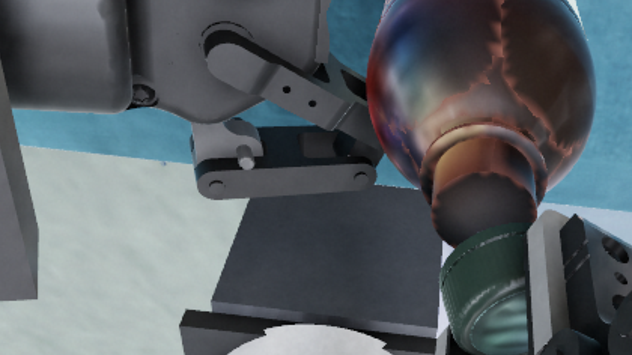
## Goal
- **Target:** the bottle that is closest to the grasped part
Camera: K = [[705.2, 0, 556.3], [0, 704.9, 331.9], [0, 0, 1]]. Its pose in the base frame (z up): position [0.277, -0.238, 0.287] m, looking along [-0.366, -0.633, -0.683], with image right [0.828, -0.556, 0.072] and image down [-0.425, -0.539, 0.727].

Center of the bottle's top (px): (484, 216)
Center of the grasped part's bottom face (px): (502, 267)
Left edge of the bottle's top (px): (430, 216)
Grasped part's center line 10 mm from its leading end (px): (515, 302)
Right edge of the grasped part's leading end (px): (563, 253)
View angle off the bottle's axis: 37 deg
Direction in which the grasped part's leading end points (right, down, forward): [-0.33, -0.80, 0.50]
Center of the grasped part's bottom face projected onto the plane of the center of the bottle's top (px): (500, 214)
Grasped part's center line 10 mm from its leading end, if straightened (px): (503, 298)
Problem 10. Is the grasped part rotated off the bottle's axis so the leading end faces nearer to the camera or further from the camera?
Nearer
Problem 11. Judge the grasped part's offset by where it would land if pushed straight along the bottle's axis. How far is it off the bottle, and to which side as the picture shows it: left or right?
4 mm to the right
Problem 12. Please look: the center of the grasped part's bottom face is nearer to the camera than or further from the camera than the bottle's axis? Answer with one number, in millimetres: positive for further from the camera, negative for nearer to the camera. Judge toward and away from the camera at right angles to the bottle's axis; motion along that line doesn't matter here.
-1
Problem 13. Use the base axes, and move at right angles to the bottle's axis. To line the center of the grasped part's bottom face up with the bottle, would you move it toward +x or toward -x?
-x
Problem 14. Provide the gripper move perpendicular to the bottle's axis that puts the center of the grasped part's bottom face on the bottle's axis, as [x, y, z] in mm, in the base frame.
[-3.5, 1.8, 0.0]
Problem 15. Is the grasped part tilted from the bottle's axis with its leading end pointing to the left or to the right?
Left
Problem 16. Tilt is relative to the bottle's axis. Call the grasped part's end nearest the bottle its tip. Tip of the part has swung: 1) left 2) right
1
